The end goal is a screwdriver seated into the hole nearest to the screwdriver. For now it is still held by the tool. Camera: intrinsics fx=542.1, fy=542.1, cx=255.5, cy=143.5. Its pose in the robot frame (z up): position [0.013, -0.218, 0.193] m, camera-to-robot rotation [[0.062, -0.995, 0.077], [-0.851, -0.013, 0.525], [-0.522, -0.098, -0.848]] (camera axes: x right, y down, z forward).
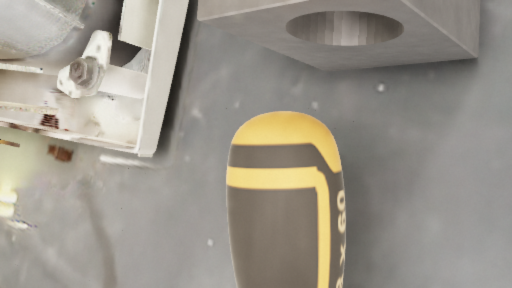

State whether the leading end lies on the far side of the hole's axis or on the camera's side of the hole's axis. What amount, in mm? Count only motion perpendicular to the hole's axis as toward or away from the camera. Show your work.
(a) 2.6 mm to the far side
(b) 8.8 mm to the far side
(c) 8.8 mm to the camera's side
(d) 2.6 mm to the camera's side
Leading end at (281, 111), hole at (343, 29)
Gap along the axis ≈ 25.8 mm
Pushed straight in, it lands at (286, 18)
Its miss has a component of 9.4 px towards the camera
Scale that way ≈ 1.07 px/mm
Offset = 9.4 / 1.07 = 8.8 mm
Final answer: c

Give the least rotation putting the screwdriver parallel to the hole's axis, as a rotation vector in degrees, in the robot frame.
[0, 9, -1]

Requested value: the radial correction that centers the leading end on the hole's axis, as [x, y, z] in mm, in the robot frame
[0.0, -10.6, -15.0]

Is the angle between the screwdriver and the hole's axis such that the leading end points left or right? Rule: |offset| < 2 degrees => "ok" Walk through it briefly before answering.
Leading end at (281, 111)
30 mm back along its center line: (284, 220)
If it were straight, that would be at (274, 222)
The difference has a component of 9.2 px right
At about 3.68 px/mm, that's 9.2 / 3.68 = 2.5 mm
Its back end leans asin(2.5 / 30) = 5° that way, so its leading end points left
Final answer: Left

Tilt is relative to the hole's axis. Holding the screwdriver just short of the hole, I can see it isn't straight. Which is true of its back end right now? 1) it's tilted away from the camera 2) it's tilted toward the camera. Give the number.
1

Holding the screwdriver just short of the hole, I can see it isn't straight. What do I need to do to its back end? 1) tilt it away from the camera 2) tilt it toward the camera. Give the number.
2

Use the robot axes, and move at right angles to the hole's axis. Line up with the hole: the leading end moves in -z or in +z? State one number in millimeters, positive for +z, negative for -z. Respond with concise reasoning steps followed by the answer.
Move right ≈ 16.1 mm, along [0.00, -0.90, -0.44]
Move away from the camera ≈ 8.8 mm, along [0.00, 0.44, -0.90]
z: 16.1 × -0.44 + 8.8 × -0.9 = -15.0 mm
Final answer: -15.0

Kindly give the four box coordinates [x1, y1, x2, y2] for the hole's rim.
[285, 10, 404, 45]

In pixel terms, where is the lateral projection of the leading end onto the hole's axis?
(339, 118)

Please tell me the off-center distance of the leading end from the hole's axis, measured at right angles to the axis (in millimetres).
18.4 mm
